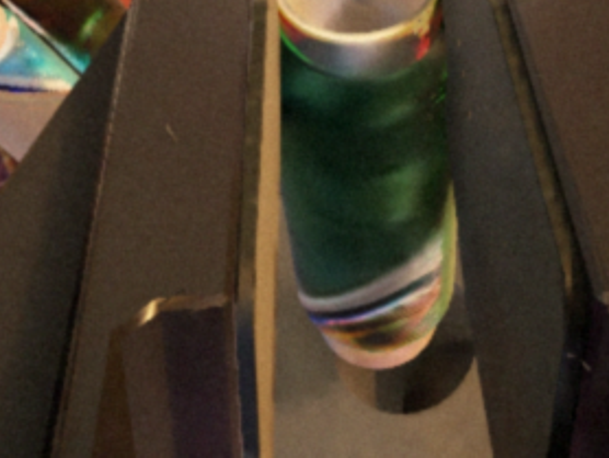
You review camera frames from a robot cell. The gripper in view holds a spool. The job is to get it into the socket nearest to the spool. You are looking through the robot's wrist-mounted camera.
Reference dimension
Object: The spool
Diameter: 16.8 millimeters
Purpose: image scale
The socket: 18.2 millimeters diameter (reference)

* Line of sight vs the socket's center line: 22°
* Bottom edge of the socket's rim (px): (407, 414)
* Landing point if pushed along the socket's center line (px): (413, 352)
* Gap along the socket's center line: 16 mm
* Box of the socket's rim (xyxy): [332, 262, 477, 414]
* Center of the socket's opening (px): (403, 336)
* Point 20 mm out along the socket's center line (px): (355, 282)
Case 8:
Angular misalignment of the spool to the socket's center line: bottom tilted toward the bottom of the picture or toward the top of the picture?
Down
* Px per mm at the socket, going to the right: 8.0
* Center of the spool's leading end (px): (376, 311)
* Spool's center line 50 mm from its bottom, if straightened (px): (201, 116)
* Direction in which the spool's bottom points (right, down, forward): [0.09, 0.69, 0.72]
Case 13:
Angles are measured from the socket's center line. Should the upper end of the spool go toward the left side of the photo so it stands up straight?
Yes
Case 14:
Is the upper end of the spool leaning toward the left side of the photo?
No
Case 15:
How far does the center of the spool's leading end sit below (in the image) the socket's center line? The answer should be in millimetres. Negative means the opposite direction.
2
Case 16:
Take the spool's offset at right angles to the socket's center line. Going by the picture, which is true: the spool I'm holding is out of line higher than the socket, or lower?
lower
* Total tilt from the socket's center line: 17°
